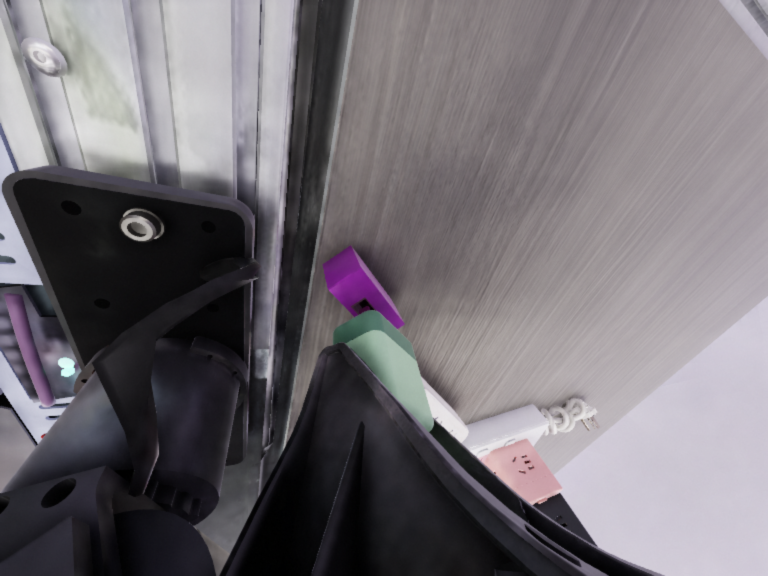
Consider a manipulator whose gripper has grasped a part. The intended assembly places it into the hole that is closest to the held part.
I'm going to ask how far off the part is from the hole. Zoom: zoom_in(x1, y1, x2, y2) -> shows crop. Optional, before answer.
zoom_in(330, 250, 480, 400)
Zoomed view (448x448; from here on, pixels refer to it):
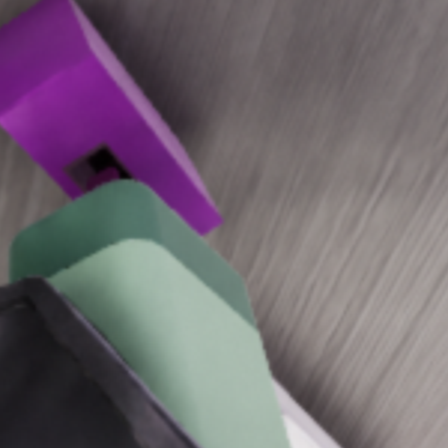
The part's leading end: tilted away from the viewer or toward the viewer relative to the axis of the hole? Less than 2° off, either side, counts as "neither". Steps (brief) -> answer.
If it were straight, the part would be seen about 42° from end-on
It's seen about 48° from end-on
Its rear end leans 48 - 42 = 6° away from the viewer, so its leading end points toward the viewer
=> Toward
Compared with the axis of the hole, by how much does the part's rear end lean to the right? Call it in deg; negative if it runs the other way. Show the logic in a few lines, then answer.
Leading end at [120, 192]
30 mm back along its center line: [143, 330]
If it were straight, that would be at [168, 310]
The difference has a component of 30.5 px to the left
At about 6.36 px/mm, that's 30.5 / 6.36 = 4.8 mm
Its rear end leans asin(4.8 / 30) = 9° that way, so its leading end points to the right
=> -9
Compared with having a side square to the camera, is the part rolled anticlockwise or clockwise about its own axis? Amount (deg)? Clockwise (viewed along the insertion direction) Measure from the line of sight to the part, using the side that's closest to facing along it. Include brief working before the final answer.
Across its leading end, its midline runs from [107, 199] to [134, 184]
Square to the camera, that would run from [104, 194] to [137, 189]
So it's rolled about 28° anticlockwise
=> 28° anticlockwise
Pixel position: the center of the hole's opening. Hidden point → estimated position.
[108, 184]
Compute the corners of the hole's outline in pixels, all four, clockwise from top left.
[67, 170], [104, 146], [147, 196], [112, 219]
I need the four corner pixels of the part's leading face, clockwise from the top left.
[85, 180], [113, 164], [154, 203], [127, 218]
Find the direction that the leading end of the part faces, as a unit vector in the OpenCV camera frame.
[-0.16, -0.66, 0.74]
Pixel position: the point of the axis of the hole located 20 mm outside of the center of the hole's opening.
[136, 256]
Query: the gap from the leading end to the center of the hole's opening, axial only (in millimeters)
3.3
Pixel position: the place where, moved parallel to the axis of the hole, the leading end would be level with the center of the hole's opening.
[116, 181]
